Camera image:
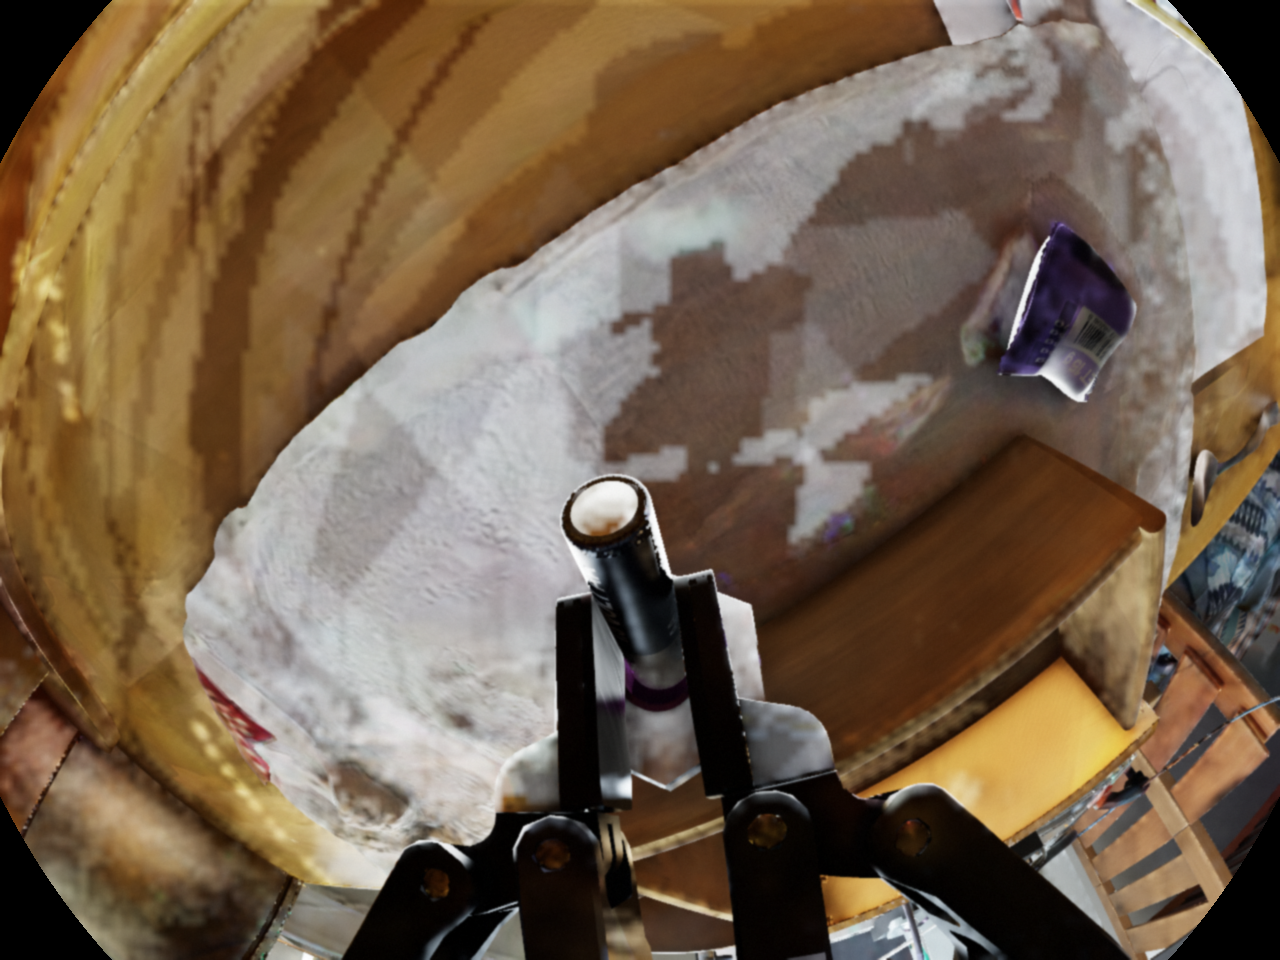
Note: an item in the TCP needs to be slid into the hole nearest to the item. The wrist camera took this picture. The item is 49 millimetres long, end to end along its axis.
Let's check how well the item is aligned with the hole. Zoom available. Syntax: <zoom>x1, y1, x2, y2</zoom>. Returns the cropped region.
<zoom>540, 530, 770, 760</zoom>
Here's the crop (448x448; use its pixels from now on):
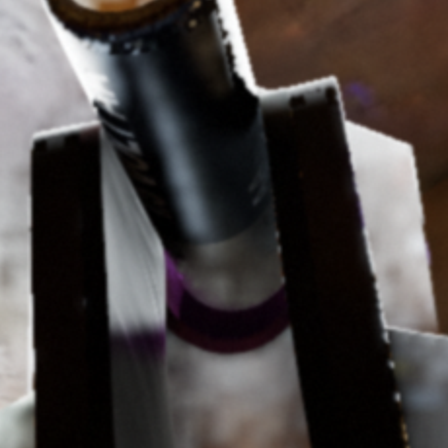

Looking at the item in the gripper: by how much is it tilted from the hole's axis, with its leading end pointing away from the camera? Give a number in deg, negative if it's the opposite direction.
-9

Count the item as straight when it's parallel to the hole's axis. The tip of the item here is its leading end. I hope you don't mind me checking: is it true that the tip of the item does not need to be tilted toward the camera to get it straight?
Yes
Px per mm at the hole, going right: 9.0
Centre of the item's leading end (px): [238, 258]

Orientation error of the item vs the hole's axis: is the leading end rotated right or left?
Right

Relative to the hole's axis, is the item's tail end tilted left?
Yes
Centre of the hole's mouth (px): [227, 270]
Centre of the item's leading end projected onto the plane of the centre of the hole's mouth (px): [239, 261]
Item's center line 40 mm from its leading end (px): [169, 38]
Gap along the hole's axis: 1.5 mm

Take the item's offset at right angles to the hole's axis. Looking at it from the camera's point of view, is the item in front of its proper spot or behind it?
behind

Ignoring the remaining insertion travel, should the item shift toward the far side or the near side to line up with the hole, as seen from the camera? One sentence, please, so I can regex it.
It should shift toward the near side.
